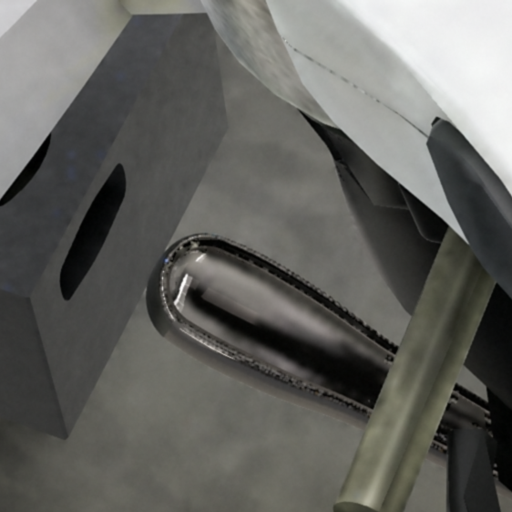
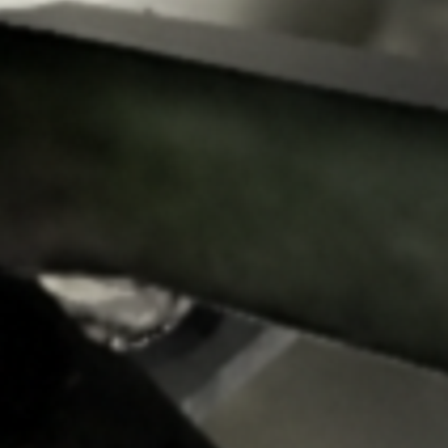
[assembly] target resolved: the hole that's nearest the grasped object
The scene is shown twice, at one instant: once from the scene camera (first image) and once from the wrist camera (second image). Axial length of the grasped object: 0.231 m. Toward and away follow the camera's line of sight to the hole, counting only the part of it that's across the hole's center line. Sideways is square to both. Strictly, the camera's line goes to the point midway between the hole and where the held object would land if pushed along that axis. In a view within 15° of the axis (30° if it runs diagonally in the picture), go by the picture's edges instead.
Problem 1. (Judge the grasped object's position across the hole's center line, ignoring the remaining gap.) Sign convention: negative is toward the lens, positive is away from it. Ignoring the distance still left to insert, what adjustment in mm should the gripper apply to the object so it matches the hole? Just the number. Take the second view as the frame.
3
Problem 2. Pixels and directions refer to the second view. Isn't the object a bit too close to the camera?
Yes
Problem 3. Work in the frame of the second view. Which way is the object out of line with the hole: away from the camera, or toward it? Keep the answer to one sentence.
It is out of line toward the camera.
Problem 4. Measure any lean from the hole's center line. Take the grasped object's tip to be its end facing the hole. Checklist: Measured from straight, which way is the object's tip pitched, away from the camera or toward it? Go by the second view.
The tip is pitched 9.9° toward the camera.
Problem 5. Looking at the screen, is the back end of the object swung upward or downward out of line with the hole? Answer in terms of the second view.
upward
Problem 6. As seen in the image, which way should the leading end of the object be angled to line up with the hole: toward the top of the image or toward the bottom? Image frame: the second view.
top
